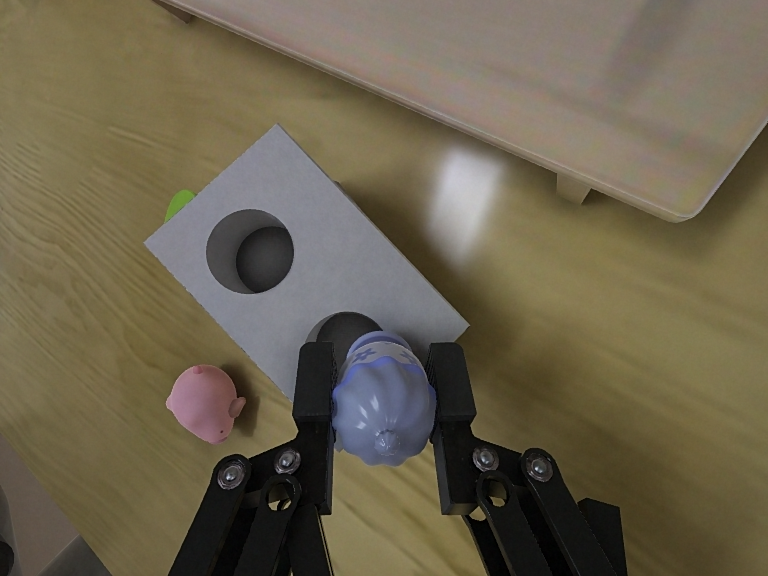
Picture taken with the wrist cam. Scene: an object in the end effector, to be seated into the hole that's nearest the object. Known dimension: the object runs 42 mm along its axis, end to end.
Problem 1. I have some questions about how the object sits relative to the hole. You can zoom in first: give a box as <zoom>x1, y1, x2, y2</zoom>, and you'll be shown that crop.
<zoom>220, 290, 490, 560</zoom>
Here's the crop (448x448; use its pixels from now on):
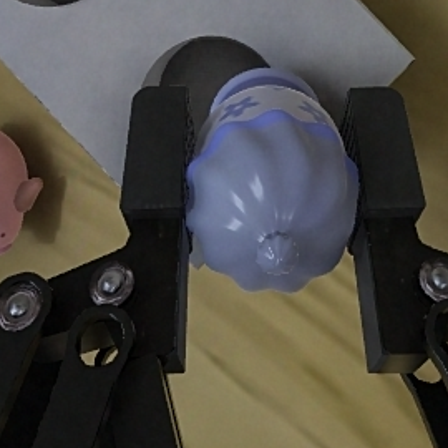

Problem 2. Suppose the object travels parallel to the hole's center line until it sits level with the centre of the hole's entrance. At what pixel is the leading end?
(265,117)

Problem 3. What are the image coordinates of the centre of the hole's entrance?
(211,108)

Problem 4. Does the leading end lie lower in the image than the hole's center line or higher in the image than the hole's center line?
lower

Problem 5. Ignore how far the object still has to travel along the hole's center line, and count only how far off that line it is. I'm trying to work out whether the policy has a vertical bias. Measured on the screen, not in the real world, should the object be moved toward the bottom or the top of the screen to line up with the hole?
Top

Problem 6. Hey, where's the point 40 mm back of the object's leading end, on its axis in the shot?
(277,253)

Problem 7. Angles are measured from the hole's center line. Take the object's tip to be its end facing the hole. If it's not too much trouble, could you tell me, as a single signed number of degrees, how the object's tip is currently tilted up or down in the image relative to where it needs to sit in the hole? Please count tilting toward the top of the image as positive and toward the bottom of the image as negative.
+13°

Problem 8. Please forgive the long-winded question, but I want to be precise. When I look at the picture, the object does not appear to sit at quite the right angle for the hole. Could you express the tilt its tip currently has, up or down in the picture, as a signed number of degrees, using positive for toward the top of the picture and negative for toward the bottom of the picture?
+13°

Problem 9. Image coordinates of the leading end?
(265,121)

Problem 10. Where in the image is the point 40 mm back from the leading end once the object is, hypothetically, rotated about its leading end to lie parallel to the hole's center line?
(272,174)

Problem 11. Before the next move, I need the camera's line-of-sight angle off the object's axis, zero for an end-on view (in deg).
22°

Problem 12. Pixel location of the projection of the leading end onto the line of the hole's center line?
(209,111)

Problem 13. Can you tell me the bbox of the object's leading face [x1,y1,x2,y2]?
[209, 66, 322, 173]
